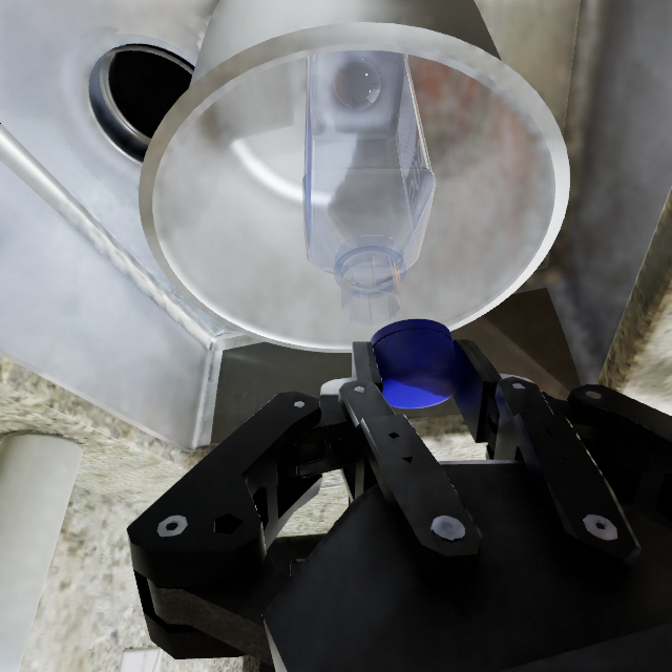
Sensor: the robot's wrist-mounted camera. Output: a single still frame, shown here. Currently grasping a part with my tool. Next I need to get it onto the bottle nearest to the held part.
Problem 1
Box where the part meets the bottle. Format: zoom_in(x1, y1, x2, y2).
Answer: zoom_in(270, 220, 480, 430)
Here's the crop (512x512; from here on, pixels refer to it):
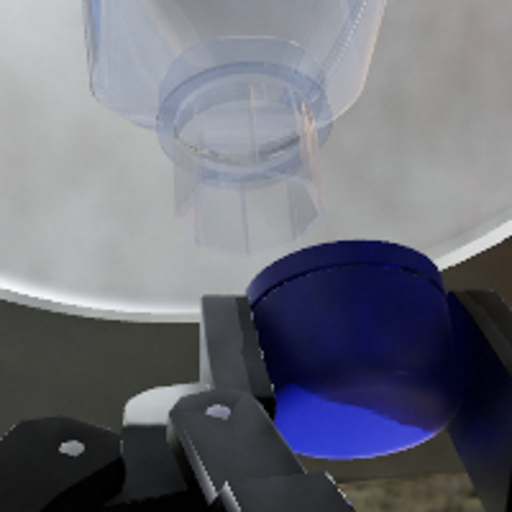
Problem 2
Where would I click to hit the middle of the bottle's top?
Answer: (251, 216)
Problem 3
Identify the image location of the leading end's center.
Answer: (341, 297)
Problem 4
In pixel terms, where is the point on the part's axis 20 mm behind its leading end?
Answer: (358, 410)
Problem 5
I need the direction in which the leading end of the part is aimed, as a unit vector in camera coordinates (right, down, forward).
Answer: [-0.03, -0.83, 0.56]
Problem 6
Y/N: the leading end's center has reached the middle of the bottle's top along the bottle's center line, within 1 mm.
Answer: No
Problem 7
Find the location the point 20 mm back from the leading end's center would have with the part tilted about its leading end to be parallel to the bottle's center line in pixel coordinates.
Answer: (357, 411)
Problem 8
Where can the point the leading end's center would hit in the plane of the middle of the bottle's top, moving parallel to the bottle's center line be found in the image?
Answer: (328, 198)
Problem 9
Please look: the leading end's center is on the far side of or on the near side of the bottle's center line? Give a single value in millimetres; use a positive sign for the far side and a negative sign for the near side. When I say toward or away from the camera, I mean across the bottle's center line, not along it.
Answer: -2.5
